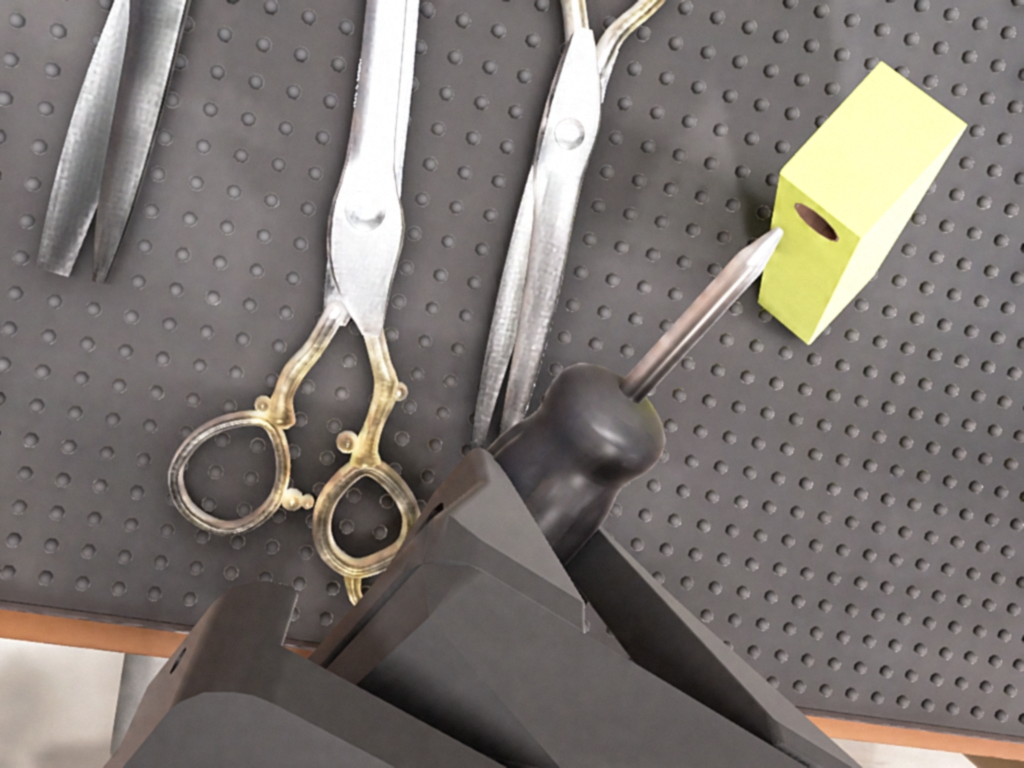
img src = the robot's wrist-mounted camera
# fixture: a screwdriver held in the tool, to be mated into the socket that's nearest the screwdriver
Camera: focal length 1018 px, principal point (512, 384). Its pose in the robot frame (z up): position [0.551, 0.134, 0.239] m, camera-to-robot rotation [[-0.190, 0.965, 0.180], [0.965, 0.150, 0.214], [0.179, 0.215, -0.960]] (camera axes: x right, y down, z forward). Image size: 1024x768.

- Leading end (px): (780, 228)
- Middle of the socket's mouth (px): (816, 222)
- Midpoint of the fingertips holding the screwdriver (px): (515, 507)
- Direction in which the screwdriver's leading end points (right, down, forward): [0.60, -0.70, -0.38]
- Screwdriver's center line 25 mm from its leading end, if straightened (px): (673, 345)
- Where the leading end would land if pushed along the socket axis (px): (804, 203)
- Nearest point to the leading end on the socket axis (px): (793, 247)
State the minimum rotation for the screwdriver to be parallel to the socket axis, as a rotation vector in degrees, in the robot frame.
[-10, -16, -8]
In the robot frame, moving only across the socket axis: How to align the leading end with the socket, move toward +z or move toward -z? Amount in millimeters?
2 mm -z
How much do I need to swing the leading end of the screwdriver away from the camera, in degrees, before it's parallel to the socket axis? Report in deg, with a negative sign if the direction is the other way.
+20
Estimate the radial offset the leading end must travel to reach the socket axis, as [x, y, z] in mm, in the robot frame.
[2.5, 3.9, -2.3]
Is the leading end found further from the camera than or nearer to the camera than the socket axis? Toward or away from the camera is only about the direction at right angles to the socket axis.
Nearer
